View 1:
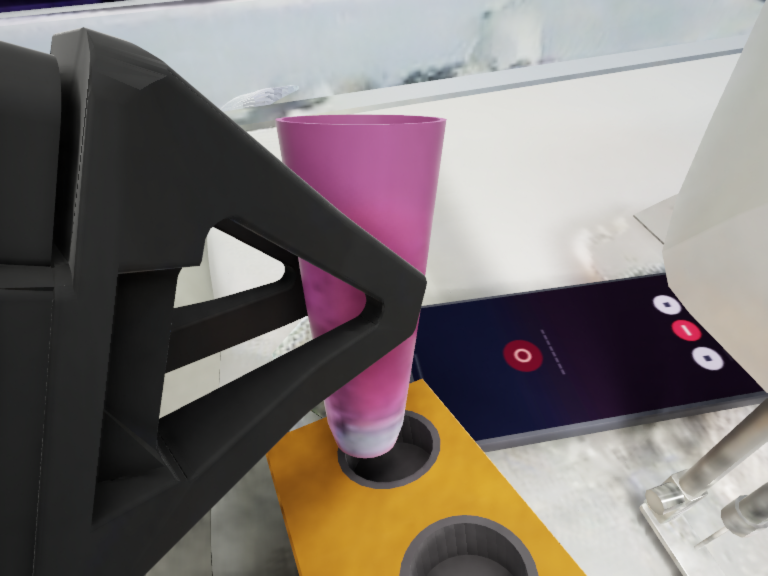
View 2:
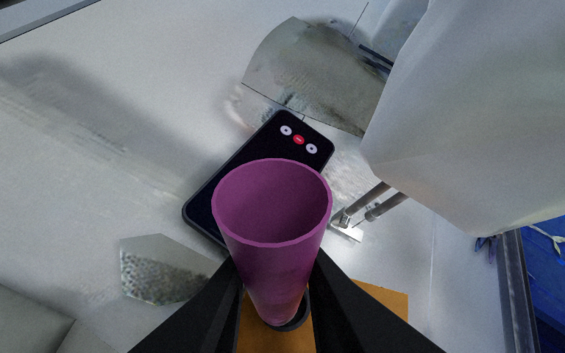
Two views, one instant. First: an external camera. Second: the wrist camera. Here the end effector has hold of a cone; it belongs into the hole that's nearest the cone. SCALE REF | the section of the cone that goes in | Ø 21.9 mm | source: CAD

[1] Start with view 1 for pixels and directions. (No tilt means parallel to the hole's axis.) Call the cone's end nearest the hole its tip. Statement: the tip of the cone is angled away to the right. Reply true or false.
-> false
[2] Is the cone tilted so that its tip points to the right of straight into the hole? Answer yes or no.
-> no
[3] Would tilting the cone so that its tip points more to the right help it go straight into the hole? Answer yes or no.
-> yes
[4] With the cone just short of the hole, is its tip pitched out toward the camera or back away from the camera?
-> Out toward the camera
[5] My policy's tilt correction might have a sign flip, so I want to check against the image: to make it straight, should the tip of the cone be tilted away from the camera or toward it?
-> The tip should be tilted away from the camera.
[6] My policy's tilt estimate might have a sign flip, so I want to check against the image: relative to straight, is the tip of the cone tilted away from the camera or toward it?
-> The tip is tilted toward the camera.
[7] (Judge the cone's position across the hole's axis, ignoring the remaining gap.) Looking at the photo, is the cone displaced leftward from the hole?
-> Yes
